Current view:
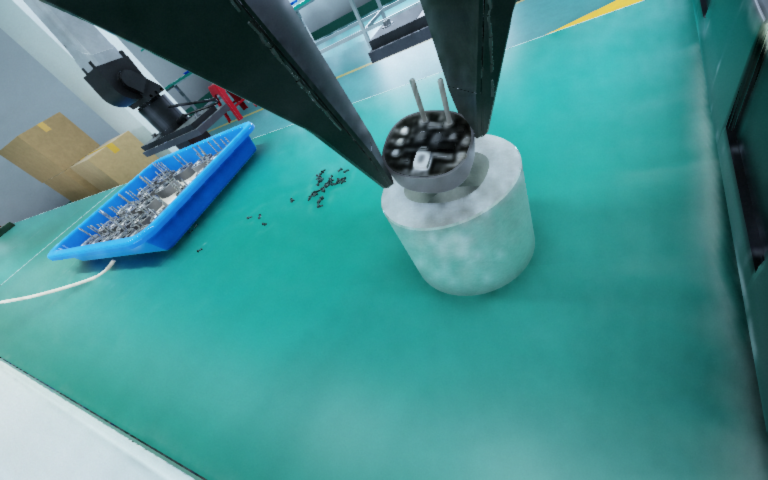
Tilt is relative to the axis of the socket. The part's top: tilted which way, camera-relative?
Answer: Toward the camera.

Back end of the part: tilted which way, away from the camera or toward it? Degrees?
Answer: Toward the camera, 21°

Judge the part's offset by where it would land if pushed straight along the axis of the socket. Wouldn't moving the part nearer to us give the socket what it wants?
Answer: Yes

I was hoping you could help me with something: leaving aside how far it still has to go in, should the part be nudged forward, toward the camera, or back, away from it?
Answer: forward

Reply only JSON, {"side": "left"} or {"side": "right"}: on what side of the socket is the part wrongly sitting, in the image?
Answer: {"side": "left"}

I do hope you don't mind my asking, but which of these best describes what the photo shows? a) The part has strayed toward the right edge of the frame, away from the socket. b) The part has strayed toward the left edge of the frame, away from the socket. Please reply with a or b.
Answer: b

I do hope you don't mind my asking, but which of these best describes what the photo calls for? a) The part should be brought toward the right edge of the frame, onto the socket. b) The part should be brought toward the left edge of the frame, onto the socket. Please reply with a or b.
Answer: a

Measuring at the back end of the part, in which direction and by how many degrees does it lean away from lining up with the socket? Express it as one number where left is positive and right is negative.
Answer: -2°

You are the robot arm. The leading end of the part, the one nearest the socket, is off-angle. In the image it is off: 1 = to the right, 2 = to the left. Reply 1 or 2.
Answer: 2

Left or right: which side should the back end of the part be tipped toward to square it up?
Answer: Left
